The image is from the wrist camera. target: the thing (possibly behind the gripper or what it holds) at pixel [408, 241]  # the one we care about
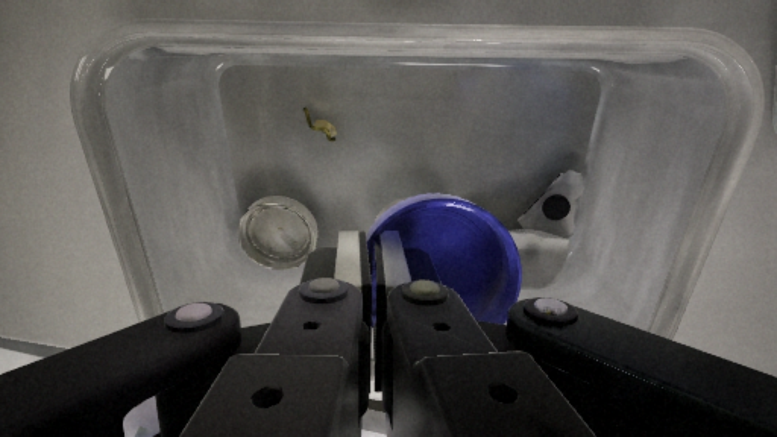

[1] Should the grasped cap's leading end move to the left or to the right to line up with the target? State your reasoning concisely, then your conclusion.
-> Leading end at (432, 266), target at (408, 241)
Gap along the axis ≈ 10.5 mm
Pushed straight in, it lands at (430, 246)
Its miss has a component of 21.1 px to the right
Scale that way ≈ 3.51 px/mm
Offset = 21.1 / 3.51 = 6.0 mm
Answer: left
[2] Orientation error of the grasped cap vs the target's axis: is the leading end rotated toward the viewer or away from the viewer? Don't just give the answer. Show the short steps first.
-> Leading end at (432, 266)
10 mm back along its center line: (439, 279)
If it were straight, that would be at (435, 290)
The difference has a component of 9.4 px toward the viewer
At about 3.29 px/mm, that's 9.4 / 3.29 = 2.9 mm
Its rear end leans asin(2.9 / 10) = 17° that way, so its leading end points away from the viewer
Answer: away
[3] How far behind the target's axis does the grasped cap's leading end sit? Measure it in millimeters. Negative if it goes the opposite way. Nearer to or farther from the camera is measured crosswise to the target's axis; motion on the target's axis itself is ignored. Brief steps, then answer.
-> Leading end at (432, 266), target at (408, 241)
Gap along the axis ≈ 10.5 mm
Pushed straight in, it lands at (430, 246)
Its miss has a component of 6.0 px away from the viewer
Scale that way ≈ 2.98 px/mm
Offset = 6.0 / 2.98 = 2.0 mm
Answer: 2.0
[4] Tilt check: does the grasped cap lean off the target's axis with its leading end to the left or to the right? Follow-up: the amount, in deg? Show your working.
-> Leading end at (432, 266)
10 mm back along its center line: (439, 279)
If it were straight, that would be at (435, 290)
The difference has a component of 4.8 px to the right
At about 4.09 px/mm, that's 4.8 / 4.09 = 1.2 mm
Its rear end leans asin(1.2 / 10) = 7° that way, so its leading end points to the left
Answer: 7 degrees left
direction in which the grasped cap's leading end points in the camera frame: [-0.07, -0.19, 0.98]
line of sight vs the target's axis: 31 degrees
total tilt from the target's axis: 18 degrees
